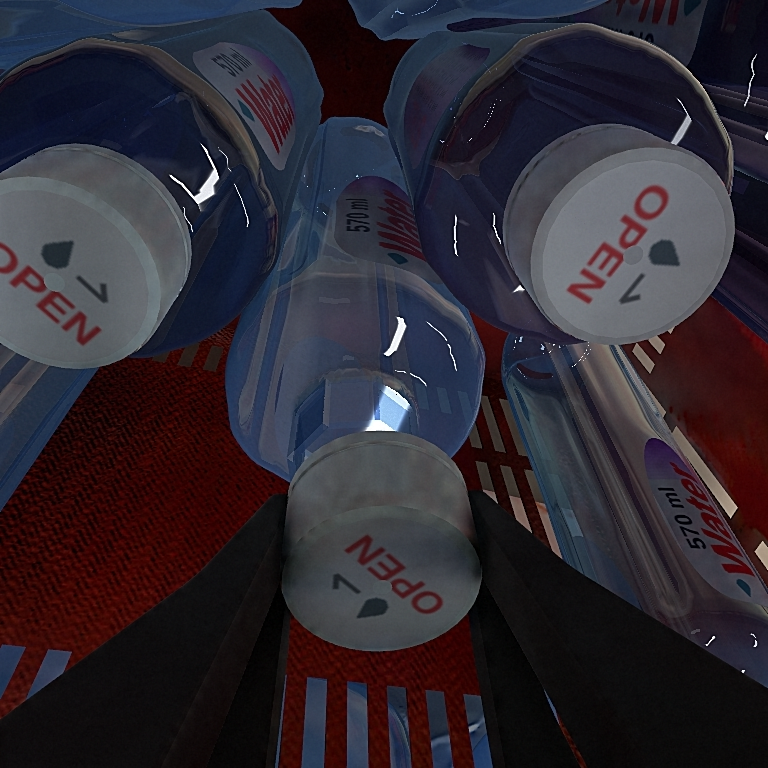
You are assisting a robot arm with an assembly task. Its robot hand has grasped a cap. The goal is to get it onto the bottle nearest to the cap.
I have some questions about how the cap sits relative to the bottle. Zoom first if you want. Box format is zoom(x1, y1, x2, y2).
zoom(220, 350, 540, 670)
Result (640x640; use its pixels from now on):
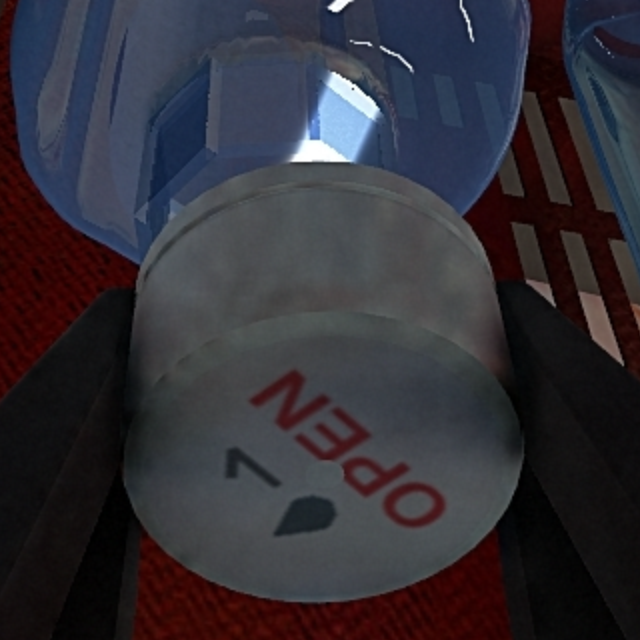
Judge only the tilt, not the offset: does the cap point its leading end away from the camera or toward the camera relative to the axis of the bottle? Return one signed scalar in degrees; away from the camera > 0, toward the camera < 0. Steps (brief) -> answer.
Leading end at [315, 308]
10 mm back along its center line: [319, 386]
If it were straight, that would be at [319, 390]
The difference has a component of 3.7 px toward the camera
At about 8.76 px/mm, that's 3.7 / 8.76 = 0.4 mm
Its tail end leans asin(0.4 / 10) = 2° that way, so its leading end points away from the camera
Answer: 2
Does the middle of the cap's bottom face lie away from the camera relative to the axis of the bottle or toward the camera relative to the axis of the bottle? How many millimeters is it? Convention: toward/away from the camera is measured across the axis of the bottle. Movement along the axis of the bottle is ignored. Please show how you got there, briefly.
Leading end at [315, 308], bottle at [271, 251]
Gap along the axis ≈ 7.9 mm
Pushed straight on, it lands at [312, 252]
Its miss has a component of 2.4 px away from the camera
Scale that way ≈ 8.26 px/mm
Offset = 2.4 / 8.26 = 0.3 mm
Answer: Away, 0.3 mm
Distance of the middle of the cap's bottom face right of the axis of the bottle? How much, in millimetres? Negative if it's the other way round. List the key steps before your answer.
Leading end at [315, 308], bottle at [271, 251]
Gap along the axis ≈ 7.9 mm
Pushed straight on, it lands at [312, 252]
Its miss has a component of 40.2 px right
Scale that way ≈ 10.58 px/mm
Offset = 40.2 / 10.58 = 3.8 mm
Answer: 3.8
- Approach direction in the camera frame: [-0.04, -0.52, 0.85]
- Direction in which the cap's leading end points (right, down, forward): [-0.05, -0.48, 0.87]
